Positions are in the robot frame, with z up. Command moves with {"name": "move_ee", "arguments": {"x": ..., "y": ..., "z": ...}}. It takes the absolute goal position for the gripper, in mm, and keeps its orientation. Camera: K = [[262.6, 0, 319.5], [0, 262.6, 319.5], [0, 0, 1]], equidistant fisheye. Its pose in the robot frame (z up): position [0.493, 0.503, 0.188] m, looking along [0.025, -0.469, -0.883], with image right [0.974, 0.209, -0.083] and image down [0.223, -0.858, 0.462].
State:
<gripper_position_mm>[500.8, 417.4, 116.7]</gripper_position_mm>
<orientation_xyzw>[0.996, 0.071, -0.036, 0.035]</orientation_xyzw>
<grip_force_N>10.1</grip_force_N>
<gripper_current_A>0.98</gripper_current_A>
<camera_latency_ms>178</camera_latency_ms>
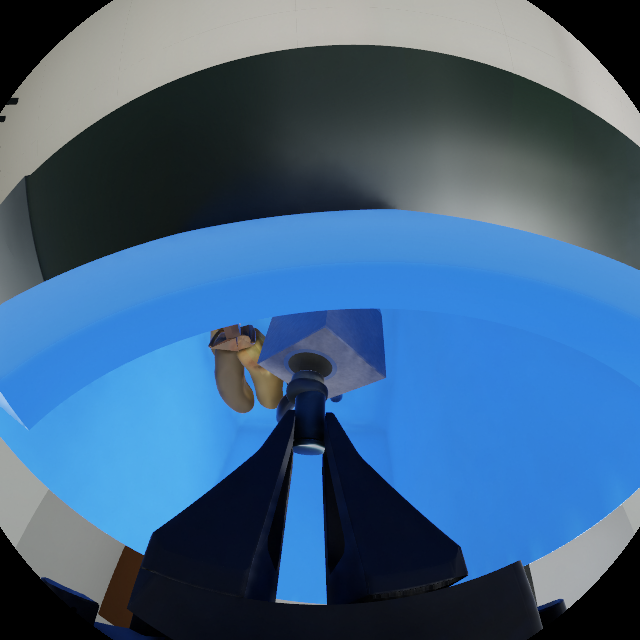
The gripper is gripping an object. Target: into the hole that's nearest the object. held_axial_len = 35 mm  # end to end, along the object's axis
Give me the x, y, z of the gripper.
[500.8, 417.4, 116.7]
